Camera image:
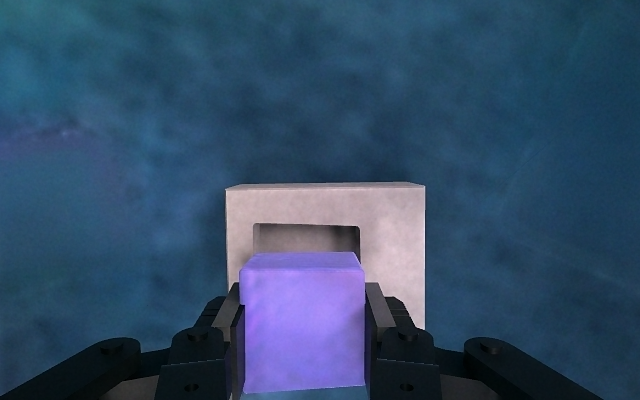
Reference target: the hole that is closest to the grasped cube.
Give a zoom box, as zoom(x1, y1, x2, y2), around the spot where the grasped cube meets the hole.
zoom(180, 170, 410, 400)
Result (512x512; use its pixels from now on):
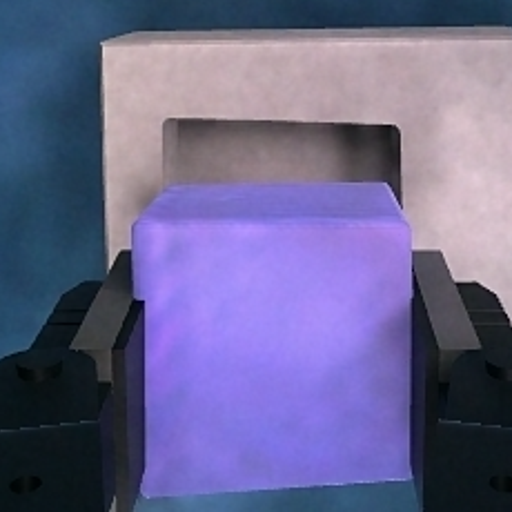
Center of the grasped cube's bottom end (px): (281, 286)
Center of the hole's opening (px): (282, 233)
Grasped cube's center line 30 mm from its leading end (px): (277, 345)
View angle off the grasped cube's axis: 15°
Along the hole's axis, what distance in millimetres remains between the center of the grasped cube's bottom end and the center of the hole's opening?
Can't tell exactly when looking along the axis: probably 0 to 16 mm. A look from the side would help.
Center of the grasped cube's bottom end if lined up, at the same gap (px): (280, 253)
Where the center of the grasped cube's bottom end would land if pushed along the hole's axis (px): (282, 264)
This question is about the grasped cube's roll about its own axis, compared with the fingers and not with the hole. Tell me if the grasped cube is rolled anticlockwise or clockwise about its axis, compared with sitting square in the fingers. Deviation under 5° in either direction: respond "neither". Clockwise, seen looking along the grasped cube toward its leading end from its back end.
neither
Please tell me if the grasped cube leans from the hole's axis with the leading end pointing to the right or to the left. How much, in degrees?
0°
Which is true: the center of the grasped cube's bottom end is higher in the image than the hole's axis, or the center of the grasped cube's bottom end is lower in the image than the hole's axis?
Lower
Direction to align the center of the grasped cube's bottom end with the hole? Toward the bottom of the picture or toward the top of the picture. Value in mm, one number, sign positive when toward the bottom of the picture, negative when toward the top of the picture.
-5.6
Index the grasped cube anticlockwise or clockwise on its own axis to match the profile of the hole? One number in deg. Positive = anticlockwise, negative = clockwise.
-2
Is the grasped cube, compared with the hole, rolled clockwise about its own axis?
No
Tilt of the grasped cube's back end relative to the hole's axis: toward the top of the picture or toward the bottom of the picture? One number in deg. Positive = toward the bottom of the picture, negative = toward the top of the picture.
-2
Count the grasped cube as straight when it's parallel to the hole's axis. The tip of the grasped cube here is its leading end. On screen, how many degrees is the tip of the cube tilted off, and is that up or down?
2°, down
